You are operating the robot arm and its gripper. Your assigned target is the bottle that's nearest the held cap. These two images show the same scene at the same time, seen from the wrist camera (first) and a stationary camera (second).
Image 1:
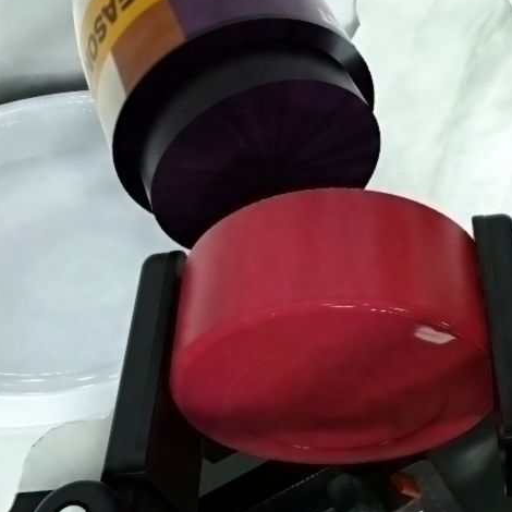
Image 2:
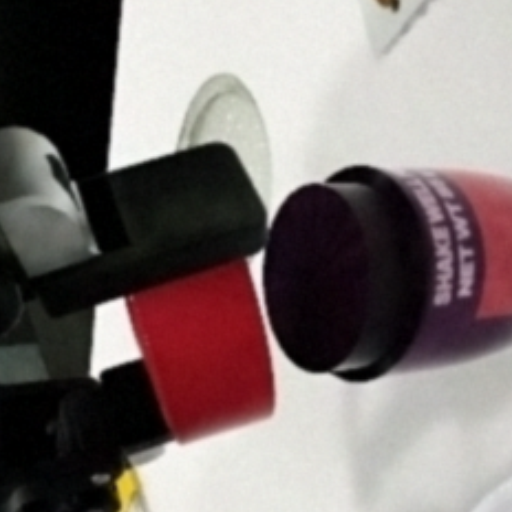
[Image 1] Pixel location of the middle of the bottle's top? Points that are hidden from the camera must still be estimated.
(271, 176)

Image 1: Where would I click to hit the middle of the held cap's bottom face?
(335, 288)

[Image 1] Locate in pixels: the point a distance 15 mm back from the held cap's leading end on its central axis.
(337, 369)

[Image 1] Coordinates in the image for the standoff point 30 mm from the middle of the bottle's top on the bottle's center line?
(335, 310)

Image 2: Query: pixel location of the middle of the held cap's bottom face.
(235, 303)

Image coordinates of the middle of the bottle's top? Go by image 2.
(308, 282)

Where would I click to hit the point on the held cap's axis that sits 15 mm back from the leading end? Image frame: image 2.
(164, 324)

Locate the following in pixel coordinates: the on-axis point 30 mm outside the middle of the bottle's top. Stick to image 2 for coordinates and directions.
(189, 291)

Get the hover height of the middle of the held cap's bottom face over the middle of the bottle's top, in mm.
22.5

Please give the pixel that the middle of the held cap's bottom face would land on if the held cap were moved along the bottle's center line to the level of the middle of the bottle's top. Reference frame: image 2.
(324, 295)

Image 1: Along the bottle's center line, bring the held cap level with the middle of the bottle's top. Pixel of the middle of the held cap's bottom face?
(289, 193)

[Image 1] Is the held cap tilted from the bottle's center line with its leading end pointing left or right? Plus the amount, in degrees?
20 degrees right

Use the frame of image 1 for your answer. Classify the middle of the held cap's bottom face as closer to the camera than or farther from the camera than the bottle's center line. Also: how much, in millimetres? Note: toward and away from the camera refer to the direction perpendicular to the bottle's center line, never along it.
6.4 mm farther

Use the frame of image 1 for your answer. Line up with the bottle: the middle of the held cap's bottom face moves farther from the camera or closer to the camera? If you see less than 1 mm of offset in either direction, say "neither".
Closer

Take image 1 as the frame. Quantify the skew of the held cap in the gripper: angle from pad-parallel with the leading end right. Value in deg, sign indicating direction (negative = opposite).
-1

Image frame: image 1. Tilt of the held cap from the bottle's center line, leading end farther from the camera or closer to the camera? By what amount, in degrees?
6 degrees farther
